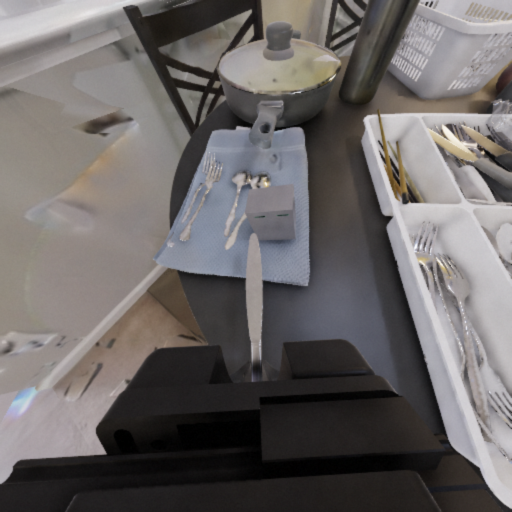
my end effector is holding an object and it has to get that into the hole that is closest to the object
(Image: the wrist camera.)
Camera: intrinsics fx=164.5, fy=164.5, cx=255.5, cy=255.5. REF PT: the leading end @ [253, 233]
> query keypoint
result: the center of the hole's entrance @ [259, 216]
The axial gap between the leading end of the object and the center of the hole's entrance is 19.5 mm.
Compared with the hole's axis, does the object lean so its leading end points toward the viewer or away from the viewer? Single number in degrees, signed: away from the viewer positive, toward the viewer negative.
-0.2
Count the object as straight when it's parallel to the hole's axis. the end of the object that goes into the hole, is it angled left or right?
left
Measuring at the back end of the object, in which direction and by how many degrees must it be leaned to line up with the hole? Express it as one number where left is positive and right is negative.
+8.6°
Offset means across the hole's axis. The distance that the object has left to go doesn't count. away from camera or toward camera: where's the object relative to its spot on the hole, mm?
away from camera, 7 mm
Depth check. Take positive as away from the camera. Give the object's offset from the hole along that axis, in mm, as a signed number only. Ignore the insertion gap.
+7
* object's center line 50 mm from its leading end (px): [254, 273]
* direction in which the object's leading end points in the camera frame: [-0.03, -0.92, 0.40]
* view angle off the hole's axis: 52.4 degrees
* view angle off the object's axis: 58.7 degrees
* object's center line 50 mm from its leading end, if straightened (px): [247, 273]
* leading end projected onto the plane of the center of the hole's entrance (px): [255, 219]
